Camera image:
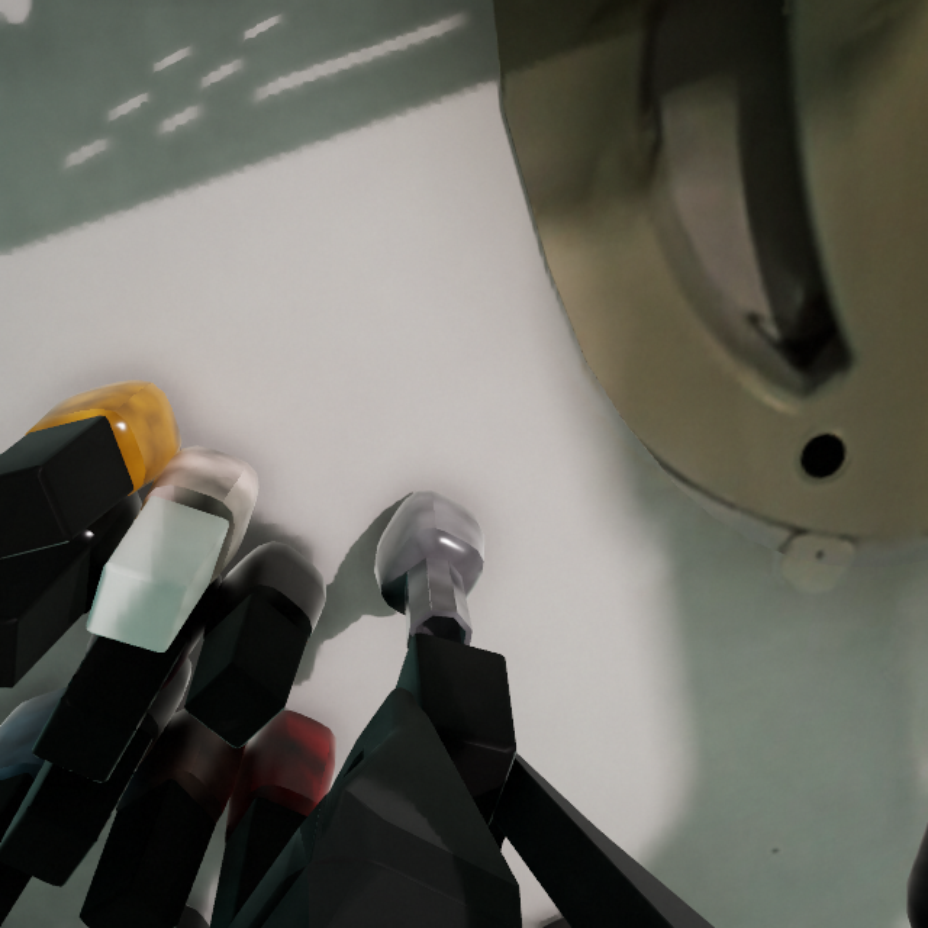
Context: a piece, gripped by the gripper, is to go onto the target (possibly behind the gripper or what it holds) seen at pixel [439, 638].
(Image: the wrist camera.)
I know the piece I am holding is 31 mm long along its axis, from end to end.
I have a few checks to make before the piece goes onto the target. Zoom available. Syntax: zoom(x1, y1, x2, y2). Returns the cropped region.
zoom(300, 500, 590, 790)
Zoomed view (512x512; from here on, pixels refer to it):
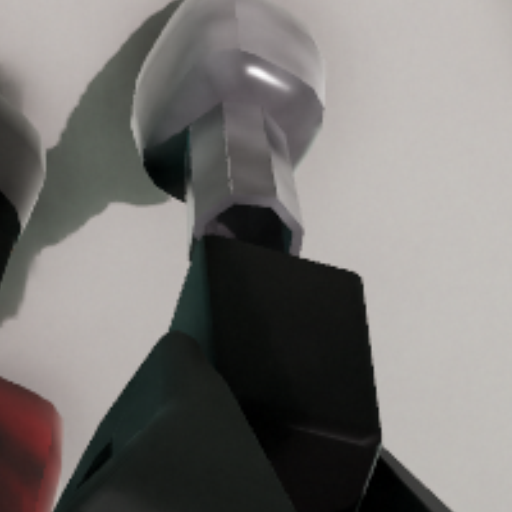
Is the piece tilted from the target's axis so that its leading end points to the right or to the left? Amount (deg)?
0 degrees
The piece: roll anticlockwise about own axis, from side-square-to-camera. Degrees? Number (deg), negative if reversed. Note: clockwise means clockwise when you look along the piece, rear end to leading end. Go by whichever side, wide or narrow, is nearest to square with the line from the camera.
-23
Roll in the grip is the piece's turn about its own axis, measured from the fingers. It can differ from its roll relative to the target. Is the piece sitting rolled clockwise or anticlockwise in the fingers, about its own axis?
anticlockwise
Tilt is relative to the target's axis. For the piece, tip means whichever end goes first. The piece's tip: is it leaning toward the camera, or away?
away
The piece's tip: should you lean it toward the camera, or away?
toward
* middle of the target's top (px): (246,244)
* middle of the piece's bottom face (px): (258,329)
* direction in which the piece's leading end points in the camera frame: [-0.07, -0.22, 0.97]
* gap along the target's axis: 20.0 mm
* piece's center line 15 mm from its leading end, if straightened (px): (268,411)
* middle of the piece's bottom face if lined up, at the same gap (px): (256,333)
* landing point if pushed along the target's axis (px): (247,241)
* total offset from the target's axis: 0.5 mm
